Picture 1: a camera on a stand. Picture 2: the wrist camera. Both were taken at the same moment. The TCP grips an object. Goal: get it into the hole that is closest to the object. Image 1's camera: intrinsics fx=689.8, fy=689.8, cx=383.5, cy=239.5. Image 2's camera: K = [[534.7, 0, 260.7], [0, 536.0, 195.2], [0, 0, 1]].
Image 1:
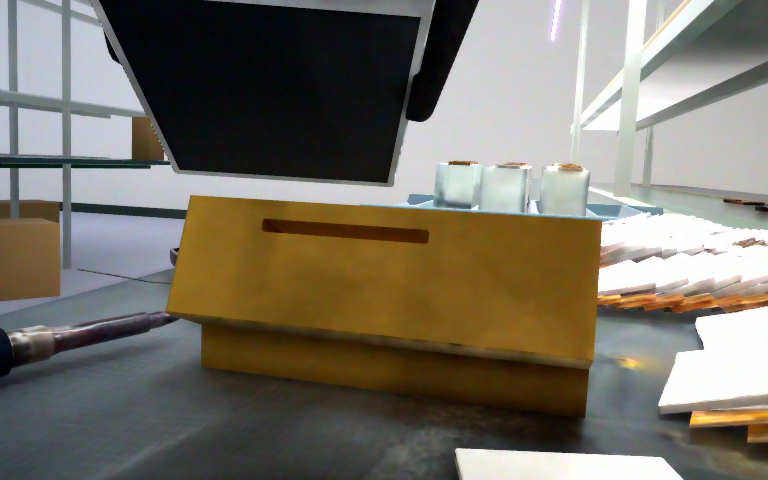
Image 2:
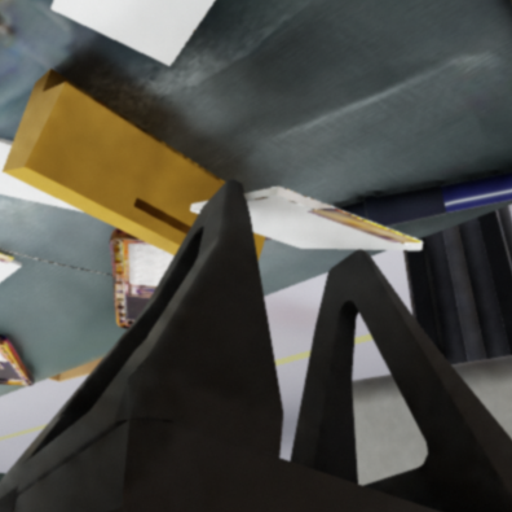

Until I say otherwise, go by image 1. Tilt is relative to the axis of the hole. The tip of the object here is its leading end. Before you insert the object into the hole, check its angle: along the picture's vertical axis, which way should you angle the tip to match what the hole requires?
Up
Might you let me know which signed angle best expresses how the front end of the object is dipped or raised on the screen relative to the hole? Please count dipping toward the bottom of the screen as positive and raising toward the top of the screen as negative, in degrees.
+4°
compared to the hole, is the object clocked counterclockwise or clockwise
counterclockwise
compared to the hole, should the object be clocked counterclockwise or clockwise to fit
clockwise
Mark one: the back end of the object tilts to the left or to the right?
right
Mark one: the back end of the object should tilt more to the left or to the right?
left
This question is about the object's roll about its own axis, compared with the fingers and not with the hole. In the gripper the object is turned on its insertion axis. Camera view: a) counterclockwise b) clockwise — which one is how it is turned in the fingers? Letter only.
a
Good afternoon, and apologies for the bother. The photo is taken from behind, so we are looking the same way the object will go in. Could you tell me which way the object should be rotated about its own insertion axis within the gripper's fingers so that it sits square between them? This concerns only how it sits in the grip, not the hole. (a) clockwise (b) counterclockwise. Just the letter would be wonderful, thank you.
a
